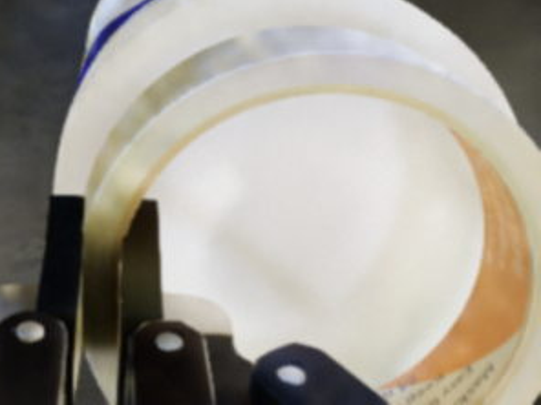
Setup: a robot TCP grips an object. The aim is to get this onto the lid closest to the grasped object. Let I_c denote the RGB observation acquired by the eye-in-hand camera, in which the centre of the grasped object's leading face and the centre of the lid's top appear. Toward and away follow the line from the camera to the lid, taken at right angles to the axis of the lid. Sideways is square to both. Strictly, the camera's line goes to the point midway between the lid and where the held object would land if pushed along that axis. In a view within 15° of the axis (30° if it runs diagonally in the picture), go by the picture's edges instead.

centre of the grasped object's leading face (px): (298, 241)
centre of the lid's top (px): (290, 226)
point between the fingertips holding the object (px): (103, 240)
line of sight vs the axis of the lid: 22°
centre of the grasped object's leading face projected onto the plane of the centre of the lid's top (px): (290, 226)
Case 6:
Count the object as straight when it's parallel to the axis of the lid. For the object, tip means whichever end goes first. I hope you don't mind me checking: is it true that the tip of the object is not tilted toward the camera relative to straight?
No
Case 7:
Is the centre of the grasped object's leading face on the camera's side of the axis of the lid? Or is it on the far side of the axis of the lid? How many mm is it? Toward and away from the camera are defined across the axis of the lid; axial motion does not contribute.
camera's side, 0.2 mm
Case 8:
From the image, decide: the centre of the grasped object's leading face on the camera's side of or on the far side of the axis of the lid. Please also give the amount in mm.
camera's side, 0.2 mm
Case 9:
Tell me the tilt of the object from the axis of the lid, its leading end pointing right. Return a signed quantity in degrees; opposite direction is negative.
0
